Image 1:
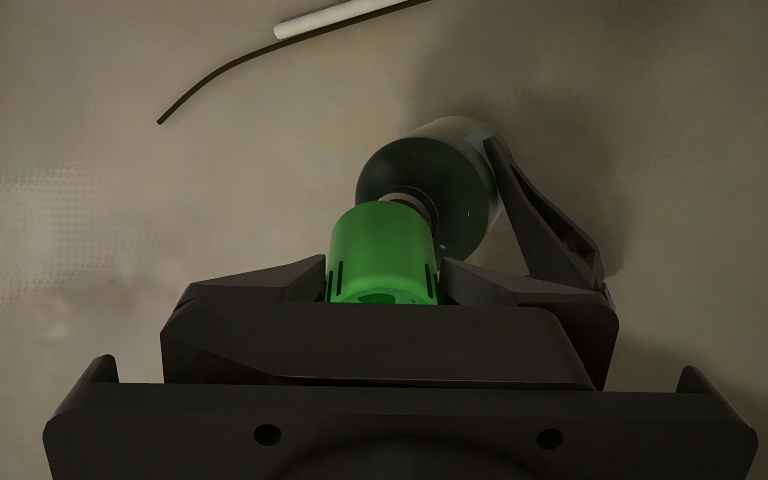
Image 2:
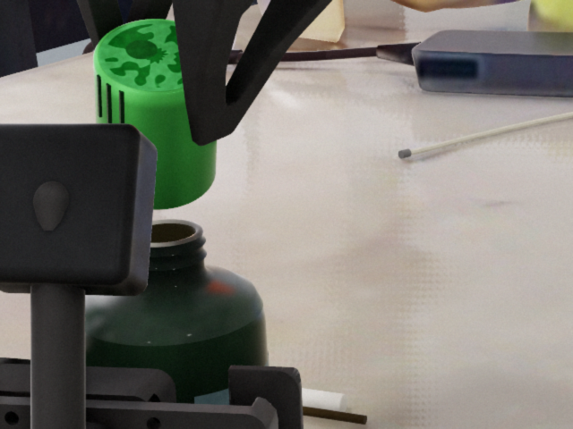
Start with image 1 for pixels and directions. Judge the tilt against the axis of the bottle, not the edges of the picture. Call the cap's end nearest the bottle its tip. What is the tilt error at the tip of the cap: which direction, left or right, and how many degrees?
Left, 20°
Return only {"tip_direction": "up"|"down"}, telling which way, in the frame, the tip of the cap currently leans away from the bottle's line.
{"tip_direction": "up"}
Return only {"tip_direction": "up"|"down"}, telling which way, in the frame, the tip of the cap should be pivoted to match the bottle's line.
{"tip_direction": "down"}
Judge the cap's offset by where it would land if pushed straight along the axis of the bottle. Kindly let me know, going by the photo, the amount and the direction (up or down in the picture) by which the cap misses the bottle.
Down, 0.8 mm
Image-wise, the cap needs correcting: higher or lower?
Higher
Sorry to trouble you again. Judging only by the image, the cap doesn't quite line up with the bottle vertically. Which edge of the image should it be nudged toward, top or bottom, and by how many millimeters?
Top, 0.8 mm
